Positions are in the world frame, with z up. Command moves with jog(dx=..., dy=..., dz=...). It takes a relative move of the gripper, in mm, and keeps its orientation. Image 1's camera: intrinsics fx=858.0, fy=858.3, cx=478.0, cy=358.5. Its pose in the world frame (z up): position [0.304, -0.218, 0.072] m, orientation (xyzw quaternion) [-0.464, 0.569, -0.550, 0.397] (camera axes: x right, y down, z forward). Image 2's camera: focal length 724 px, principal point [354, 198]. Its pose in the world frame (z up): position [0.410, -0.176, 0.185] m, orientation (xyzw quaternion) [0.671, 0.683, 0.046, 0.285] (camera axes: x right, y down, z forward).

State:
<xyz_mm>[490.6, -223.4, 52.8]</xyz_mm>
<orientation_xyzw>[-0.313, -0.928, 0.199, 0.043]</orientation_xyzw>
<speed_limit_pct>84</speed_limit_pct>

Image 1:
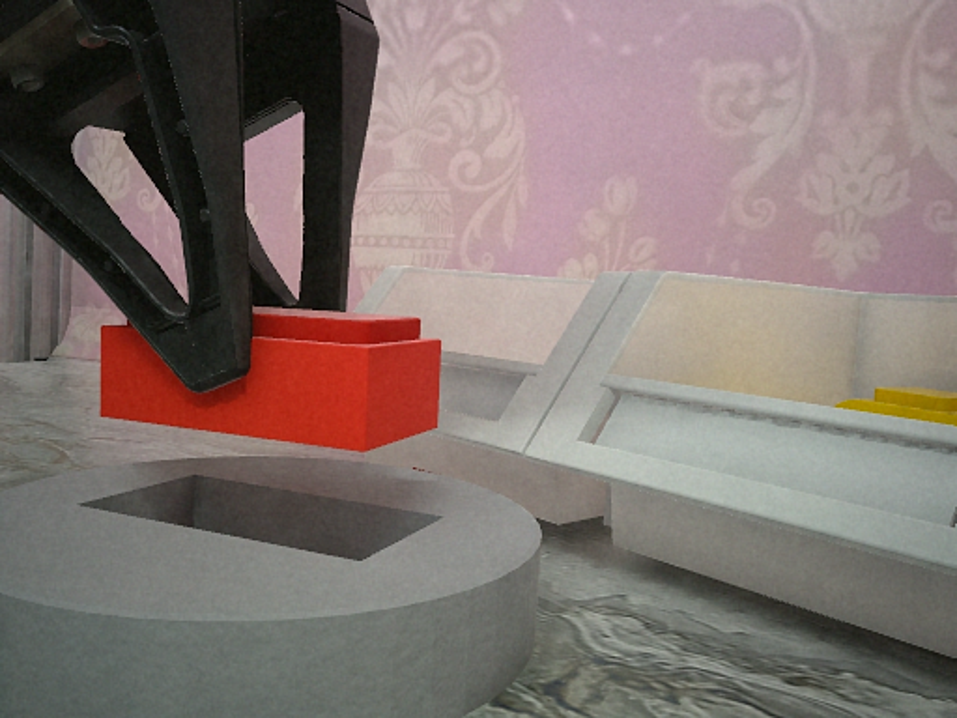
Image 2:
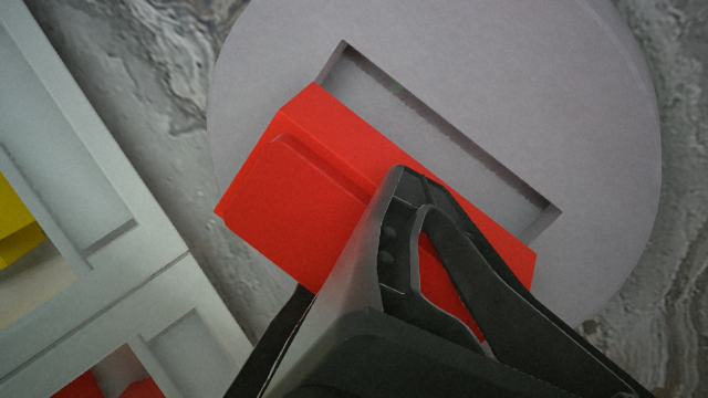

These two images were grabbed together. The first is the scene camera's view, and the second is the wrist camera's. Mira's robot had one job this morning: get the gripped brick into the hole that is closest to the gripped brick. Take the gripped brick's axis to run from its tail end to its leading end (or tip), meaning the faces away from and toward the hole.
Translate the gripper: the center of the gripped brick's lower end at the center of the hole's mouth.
jog(dx=-1.3, dy=0.8, dz=-19.0)
